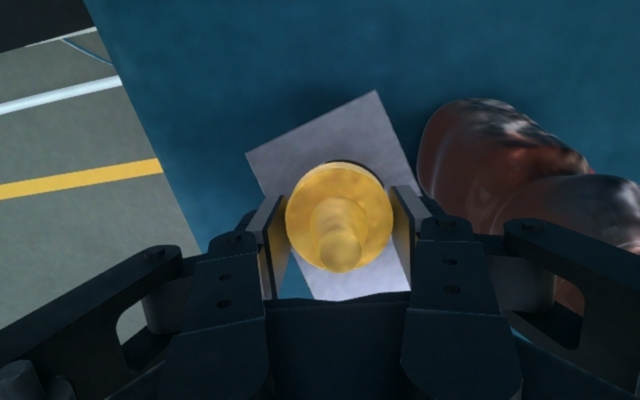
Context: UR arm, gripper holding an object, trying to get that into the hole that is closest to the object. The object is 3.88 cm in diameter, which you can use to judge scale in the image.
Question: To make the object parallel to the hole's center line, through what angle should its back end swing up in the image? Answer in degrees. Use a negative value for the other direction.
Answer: +6
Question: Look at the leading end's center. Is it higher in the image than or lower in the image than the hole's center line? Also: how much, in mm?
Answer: 0.1 mm higher
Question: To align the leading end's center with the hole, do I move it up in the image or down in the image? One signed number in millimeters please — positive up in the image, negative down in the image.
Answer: -0.1
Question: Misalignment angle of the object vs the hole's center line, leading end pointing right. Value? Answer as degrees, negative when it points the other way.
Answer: -4
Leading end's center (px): [338, 209]
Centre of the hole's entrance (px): [341, 207]
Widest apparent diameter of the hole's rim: 95 px
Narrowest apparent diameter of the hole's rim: 93 px
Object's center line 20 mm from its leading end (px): [338, 225]
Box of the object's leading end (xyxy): [290, 161, 387, 254]
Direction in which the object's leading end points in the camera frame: [0.04, -0.25, 0.97]
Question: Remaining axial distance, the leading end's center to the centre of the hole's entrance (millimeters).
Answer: Can't tell exactly when looking along the axis: roughly 0 to 17 mm. A side view would help.
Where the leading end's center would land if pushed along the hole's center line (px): [339, 206]
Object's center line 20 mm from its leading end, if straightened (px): [334, 219]
